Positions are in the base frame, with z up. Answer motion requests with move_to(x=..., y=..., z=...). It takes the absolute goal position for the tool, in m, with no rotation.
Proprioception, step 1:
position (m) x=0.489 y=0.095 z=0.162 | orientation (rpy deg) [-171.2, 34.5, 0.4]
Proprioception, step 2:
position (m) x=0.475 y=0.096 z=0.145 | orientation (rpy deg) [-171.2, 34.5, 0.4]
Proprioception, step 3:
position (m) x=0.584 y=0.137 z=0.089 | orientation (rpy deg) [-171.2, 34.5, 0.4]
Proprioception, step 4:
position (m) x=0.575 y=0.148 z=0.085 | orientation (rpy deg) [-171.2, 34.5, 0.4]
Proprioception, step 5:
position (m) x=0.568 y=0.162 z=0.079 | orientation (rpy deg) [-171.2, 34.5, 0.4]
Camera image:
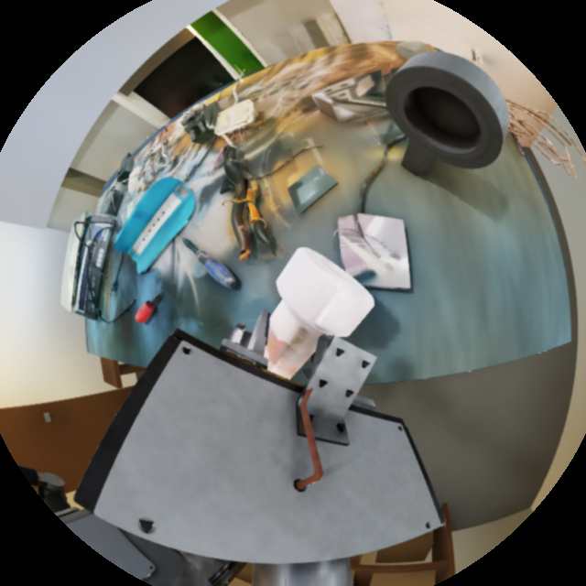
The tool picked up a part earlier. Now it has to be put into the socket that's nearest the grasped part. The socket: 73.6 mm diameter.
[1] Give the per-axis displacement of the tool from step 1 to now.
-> x=0.079 y=0.067 z=-0.083
